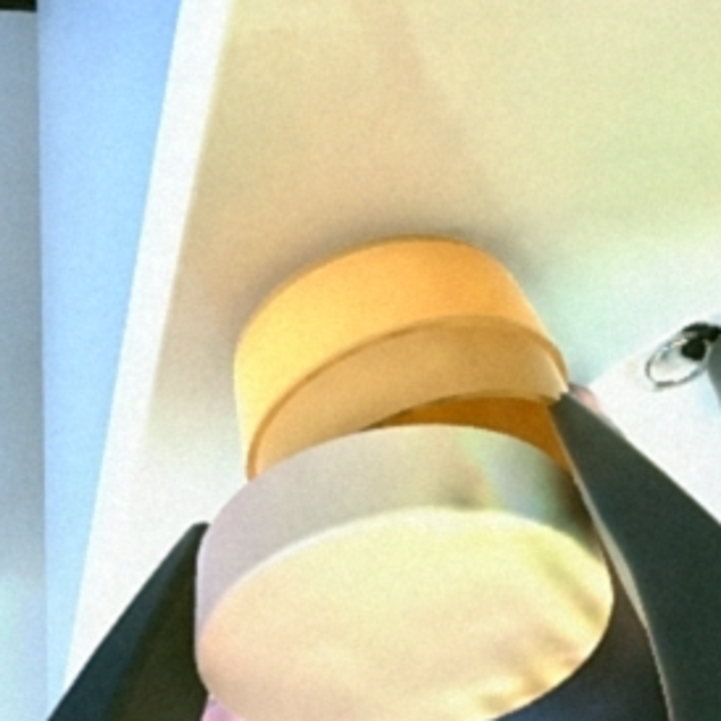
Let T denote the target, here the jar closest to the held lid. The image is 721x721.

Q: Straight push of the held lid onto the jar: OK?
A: Not yet. Tilt the held lid's tail end 7.7 degrees to the right and 7.0 degrees further from the camera, pivoting on its leading end. Shift the held lid 10.6 mm to the right and 5.0 mm further from the camera. Then guide it straight on.
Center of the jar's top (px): (435, 497)
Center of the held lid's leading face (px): (395, 553)
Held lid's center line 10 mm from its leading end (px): (403, 603)
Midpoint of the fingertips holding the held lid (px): (394, 509)
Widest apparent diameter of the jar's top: 336 px
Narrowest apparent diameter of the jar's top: 167 px
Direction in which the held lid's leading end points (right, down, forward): [-0.14, -0.58, 0.81]
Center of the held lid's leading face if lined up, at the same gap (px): (452, 545)
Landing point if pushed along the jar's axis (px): (380, 503)
